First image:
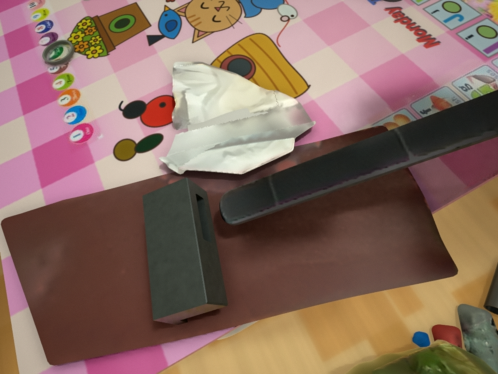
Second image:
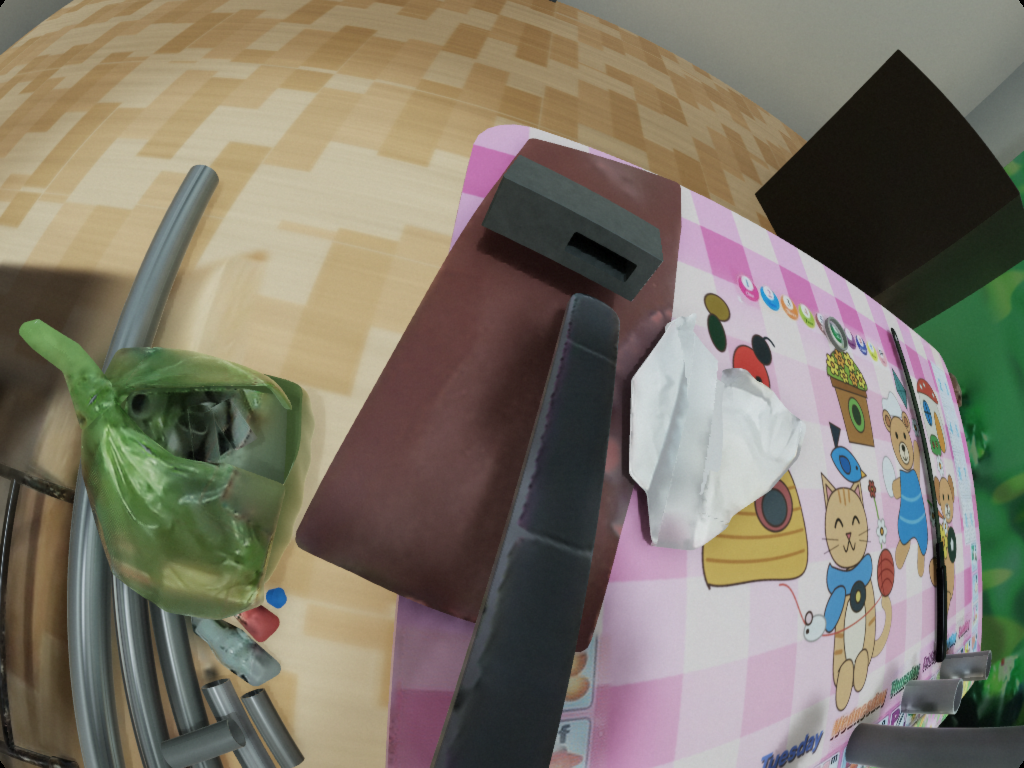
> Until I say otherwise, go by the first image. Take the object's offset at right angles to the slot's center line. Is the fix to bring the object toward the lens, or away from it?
Toward the lens, 16.6 mm.
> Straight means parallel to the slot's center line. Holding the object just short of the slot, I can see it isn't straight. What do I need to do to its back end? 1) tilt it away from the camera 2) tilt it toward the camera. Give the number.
1
